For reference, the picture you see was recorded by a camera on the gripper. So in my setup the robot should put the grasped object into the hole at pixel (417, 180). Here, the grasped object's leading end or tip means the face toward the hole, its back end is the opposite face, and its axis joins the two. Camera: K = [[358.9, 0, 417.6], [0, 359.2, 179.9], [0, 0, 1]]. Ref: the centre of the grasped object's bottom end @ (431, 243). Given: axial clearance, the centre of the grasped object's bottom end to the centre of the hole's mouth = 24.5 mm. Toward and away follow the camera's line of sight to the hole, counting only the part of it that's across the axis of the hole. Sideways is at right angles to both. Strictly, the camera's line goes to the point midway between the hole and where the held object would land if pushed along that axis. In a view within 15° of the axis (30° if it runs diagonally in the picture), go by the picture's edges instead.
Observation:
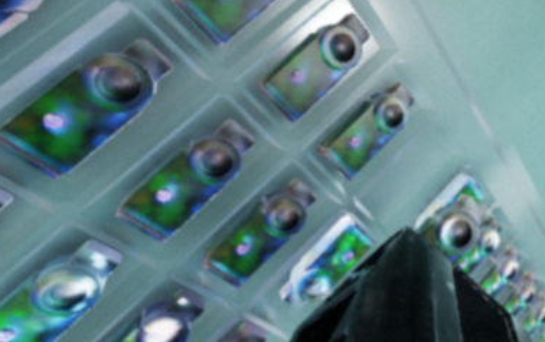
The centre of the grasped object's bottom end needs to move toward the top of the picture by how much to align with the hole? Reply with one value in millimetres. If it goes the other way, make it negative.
+13

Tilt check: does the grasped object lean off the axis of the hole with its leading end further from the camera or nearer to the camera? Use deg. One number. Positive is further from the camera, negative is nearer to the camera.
+21.0

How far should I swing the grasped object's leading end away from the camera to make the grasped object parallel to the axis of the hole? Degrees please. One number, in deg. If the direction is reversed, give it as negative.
-21.0
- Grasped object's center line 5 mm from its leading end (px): (436, 248)
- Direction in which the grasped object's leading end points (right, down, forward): [-0.26, -0.08, 0.96]

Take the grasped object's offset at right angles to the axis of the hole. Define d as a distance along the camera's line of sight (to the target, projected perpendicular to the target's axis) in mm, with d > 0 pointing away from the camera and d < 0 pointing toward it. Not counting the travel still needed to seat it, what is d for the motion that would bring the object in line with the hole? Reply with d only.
1

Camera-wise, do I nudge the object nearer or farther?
farther

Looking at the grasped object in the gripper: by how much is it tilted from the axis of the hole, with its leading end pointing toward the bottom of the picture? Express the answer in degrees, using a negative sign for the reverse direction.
+1.6

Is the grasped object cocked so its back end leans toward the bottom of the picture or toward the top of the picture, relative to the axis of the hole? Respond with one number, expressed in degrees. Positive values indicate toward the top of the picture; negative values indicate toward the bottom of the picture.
+1.6
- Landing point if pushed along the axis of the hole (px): (391, 211)
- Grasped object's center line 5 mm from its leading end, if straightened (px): (441, 251)
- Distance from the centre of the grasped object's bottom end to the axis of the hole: 13 mm
